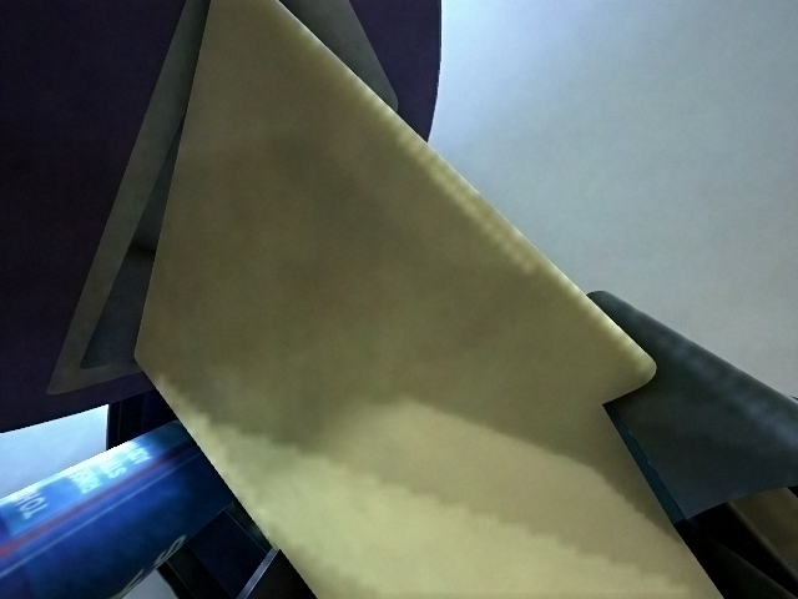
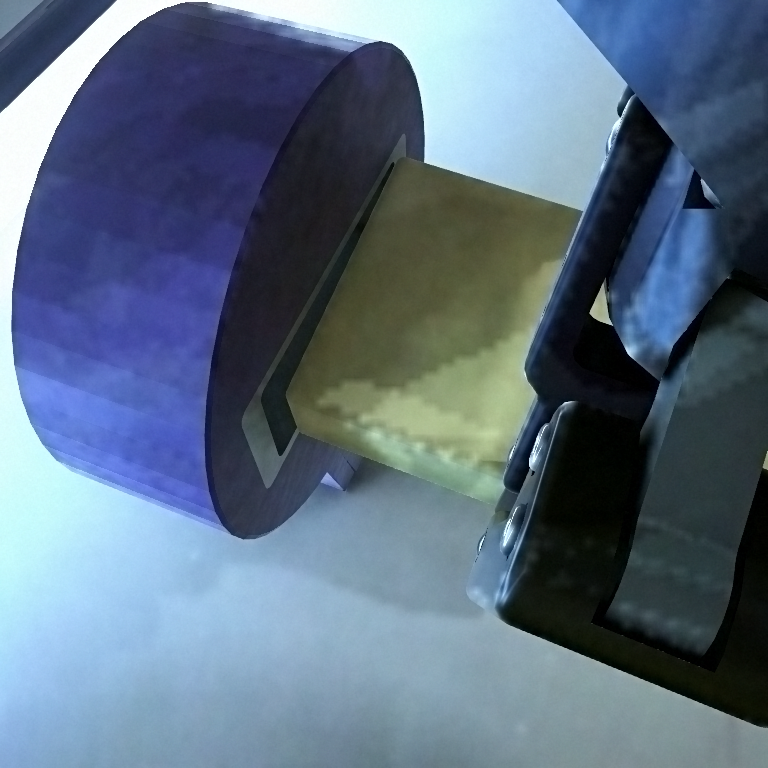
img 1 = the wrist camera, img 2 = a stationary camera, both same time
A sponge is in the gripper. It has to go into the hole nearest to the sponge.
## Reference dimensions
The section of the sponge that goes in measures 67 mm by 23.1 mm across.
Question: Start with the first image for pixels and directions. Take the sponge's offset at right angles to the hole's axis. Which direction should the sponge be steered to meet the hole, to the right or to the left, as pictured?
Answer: It should be steered to the left.
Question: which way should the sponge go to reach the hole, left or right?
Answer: left
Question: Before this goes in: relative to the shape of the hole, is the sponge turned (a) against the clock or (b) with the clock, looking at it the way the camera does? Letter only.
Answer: a
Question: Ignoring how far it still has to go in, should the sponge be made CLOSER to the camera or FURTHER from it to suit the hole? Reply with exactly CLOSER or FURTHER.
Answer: FURTHER
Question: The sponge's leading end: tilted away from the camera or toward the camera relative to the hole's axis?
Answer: toward
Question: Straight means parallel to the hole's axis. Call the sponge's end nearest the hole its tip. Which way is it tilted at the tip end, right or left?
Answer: left
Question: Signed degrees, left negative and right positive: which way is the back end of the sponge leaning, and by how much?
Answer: +3°
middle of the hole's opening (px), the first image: (229, 247)
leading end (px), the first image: (232, 236)
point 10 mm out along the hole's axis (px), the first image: (256, 283)
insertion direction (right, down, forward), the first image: [-0.65, -0.74, 0.16]
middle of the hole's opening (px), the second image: (338, 304)
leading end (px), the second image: (347, 291)
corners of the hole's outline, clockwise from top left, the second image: (394, 158), (397, 236), (280, 459), (259, 397)
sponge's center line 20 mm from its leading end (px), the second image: (427, 318)
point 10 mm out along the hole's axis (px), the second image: (378, 316)
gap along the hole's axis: 0.9 mm
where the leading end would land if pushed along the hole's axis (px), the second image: (344, 290)
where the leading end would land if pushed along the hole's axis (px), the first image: (230, 233)
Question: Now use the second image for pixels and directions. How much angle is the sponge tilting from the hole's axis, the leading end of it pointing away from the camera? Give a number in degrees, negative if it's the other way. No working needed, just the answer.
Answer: -4
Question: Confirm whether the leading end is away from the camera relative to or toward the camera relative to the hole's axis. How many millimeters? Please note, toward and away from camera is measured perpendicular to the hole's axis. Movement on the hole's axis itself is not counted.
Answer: 0.7 mm away
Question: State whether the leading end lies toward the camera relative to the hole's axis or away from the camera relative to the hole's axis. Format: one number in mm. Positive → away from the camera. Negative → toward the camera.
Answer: 0.7
